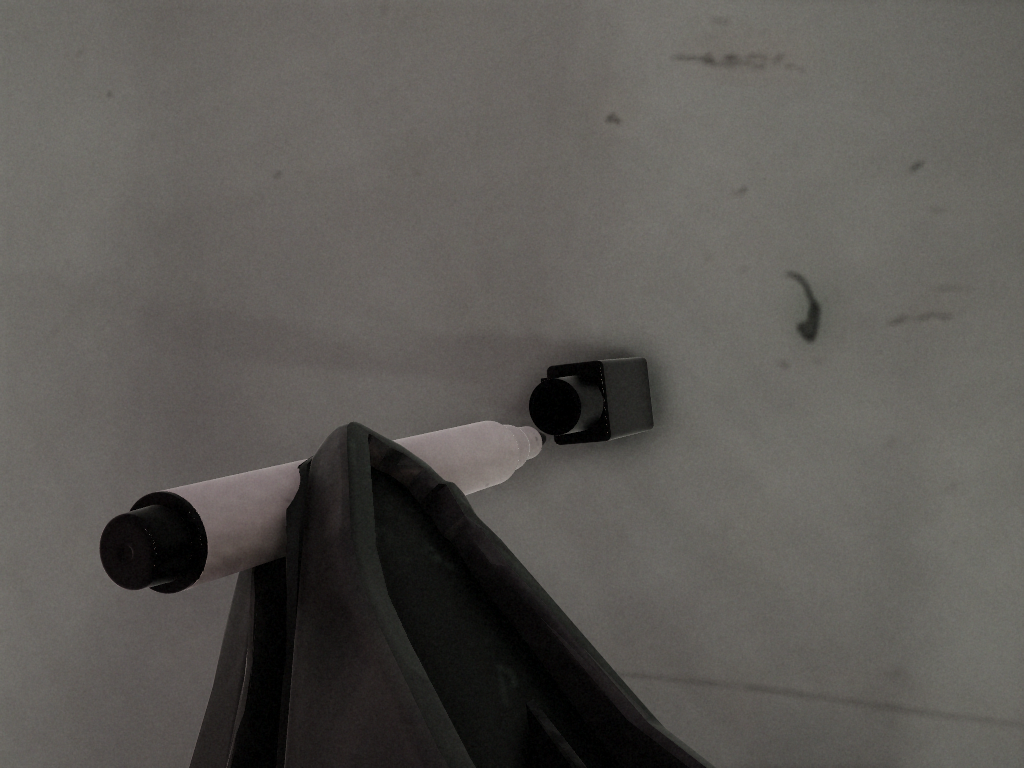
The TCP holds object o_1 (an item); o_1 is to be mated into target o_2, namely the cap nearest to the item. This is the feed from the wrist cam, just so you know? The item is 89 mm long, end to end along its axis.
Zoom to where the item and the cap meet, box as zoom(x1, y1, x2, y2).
zoom(450, 360, 610, 520)
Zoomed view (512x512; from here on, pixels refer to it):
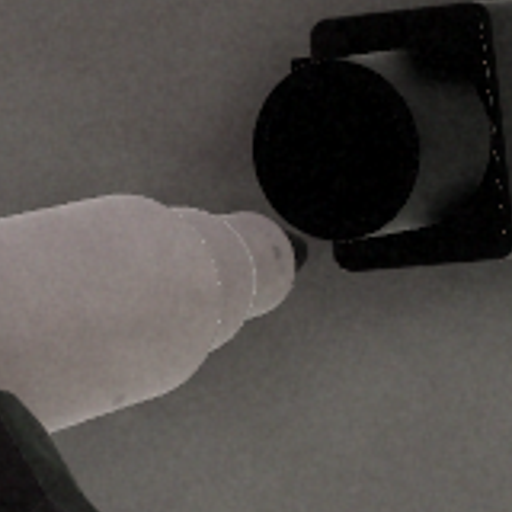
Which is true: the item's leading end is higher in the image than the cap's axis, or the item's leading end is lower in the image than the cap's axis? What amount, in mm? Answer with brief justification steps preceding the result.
Leading end at (293, 250), cap at (333, 150)
Gap along the axis ≈ 7.6 mm
Pushed straight in, it lands at (354, 237)
Its miss has a component of 89.0 px down in the image
Scale that way ≈ 19.85 px/mm
Offset = 89.0 / 19.85 = 4.5 mm
=> lower, 4.5 mm
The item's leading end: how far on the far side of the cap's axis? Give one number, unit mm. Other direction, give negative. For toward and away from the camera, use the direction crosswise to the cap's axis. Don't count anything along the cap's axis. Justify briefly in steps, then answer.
Leading end at (293, 250), cap at (333, 150)
Gap along the axis ≈ 7.6 mm
Pushed straight in, it lands at (354, 237)
Its miss has a component of 3.8 px toward the camera
Scale that way ≈ 18.2 px/mm
Offset = 3.8 / 18.2 = 0.2 mm
=> -0.2
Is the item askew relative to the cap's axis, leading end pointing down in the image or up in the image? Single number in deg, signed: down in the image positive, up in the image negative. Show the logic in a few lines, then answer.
Leading end at (293, 250)
20 mm back along its center line: (110, 301)
If it were straight, that would be at (108, 291)
The difference has a component of 9.7 px down in the image
At about 22.94 px/mm, that's 9.7 / 22.94 = 0.4 mm
Its tail end leans asin(0.4 / 20) = 1° that way, so its leading end points up in the image
=> -1
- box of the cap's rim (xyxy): [266, 78, 401, 223]
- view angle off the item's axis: 25°
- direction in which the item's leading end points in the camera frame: [0.42, -0.07, 0.90]
